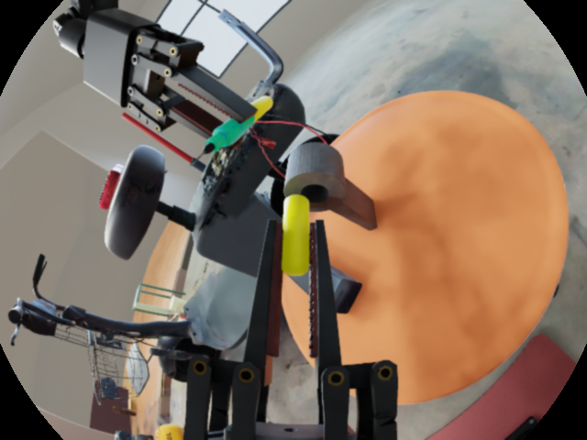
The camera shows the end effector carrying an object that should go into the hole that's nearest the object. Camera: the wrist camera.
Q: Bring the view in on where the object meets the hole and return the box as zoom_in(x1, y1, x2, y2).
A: zoom_in(220, 160, 370, 310)
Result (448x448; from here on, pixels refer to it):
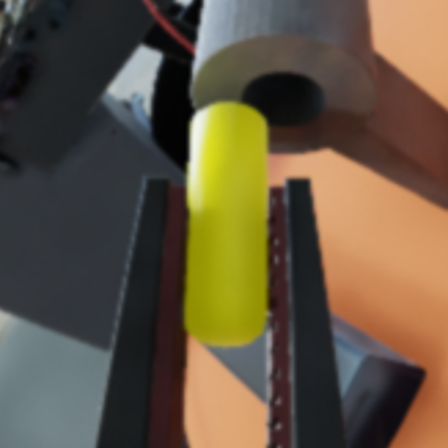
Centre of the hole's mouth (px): (283, 100)
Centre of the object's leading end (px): (229, 125)
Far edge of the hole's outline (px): (280, 127)
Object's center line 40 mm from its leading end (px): (225, 294)
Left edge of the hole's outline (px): (241, 97)
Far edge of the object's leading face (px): (228, 147)
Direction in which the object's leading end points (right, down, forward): [0.03, -0.84, 0.55]
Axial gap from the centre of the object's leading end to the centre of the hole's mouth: 3 mm
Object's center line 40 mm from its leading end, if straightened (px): (212, 293)
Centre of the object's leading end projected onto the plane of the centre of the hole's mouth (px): (230, 113)
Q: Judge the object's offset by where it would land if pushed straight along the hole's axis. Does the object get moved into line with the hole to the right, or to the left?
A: right
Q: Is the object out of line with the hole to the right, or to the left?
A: left
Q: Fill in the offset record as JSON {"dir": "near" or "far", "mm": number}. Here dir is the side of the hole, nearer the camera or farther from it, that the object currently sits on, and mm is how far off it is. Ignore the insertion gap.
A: {"dir": "far", "mm": 6}
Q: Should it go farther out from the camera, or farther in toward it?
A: Farther in toward the camera, 6 mm.
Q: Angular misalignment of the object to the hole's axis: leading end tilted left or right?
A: Left
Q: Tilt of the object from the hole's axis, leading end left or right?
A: Left
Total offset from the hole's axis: 13 mm
